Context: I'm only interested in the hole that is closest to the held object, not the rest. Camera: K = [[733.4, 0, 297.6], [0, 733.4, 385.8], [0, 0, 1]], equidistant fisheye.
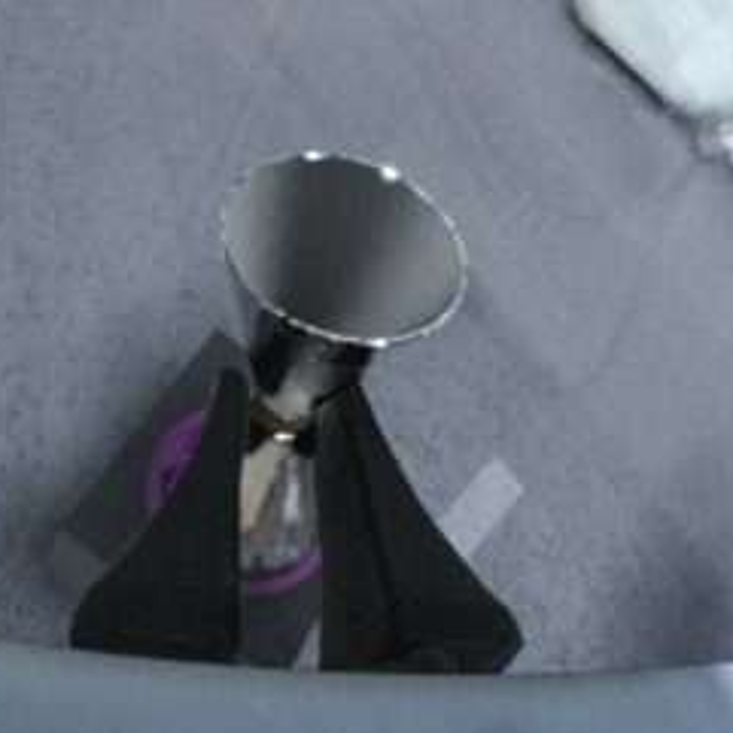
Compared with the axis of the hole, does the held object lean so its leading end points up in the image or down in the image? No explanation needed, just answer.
Down
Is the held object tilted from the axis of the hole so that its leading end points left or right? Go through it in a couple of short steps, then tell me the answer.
Leading end at (245,505)
50 mm back along its center line: (276,424)
If it were straight, that would be at (315,440)
The difference has a component of 37.4 px left
At about 4.06 px/mm, that's 37.4 / 4.06 = 9.2 mm
Its back end leans asin(9.2 / 50) = 11° that way, so its leading end points right
Final answer: Right
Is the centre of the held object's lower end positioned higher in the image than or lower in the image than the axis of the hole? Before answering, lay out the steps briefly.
Leading end at (245,505), hole at (245,496)
Gap along the axis ≈ 7.1 mm
Pushed straight in, it lands at (238,512)
Its miss has a component of 16.9 px down in the image
Scale that way ≈ 3.13 px/mm
Offset = 16.9 / 3.13 = 5.4 mm
Final answer: Lower
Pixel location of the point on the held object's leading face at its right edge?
(324,509)
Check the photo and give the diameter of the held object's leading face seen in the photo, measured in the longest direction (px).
161 px
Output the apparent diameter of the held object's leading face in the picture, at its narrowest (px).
147 px
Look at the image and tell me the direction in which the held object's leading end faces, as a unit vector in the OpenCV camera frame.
[-0.20, 0.52, 0.83]
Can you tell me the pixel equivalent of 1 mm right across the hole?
3.2
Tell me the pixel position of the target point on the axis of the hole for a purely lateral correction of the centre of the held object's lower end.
(253,488)
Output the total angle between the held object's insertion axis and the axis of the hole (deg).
11 degrees
